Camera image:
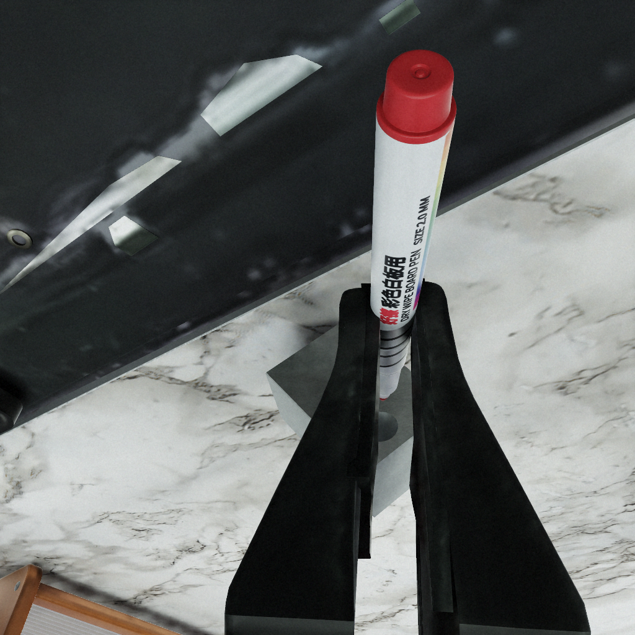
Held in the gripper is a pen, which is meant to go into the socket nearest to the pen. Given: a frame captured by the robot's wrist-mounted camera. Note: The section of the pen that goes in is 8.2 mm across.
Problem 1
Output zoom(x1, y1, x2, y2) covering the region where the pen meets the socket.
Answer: zoom(310, 300, 500, 490)
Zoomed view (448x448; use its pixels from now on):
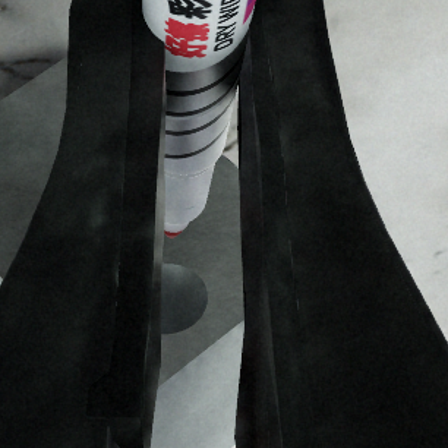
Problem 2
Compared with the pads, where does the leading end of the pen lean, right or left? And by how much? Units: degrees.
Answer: 0°
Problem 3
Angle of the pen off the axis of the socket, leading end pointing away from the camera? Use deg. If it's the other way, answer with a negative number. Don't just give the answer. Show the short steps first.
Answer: If it were straight, the pen would be seen about 37° from end-on
It's seen about 18° from end-on
Its tail end leans 37 - 18 = 19° toward the camera, so its leading end points away from the camera
Final answer: 19
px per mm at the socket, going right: 6.8
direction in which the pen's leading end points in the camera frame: [0.06, 0.43, 0.90]
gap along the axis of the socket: 15.4 mm
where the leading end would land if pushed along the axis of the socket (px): (181, 297)
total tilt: 20°
